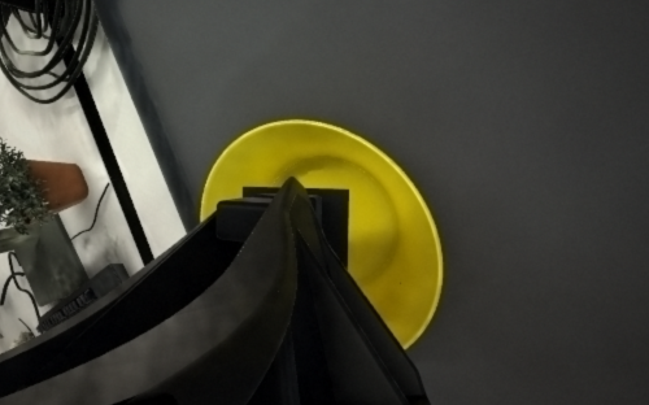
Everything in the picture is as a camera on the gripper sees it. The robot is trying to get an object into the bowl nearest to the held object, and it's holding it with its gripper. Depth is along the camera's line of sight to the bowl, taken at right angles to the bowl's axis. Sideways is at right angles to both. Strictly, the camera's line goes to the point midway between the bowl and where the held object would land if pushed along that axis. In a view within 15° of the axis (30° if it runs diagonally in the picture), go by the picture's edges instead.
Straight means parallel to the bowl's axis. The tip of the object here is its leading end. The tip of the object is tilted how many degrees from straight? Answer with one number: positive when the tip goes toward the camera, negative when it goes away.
-12°

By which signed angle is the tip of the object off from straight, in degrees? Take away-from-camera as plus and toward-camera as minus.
+12°

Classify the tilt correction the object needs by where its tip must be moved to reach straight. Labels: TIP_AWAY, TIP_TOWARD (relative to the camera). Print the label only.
TIP_TOWARD

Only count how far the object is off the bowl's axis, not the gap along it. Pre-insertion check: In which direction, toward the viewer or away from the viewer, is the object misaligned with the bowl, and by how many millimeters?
Toward the viewer, 24.2 mm
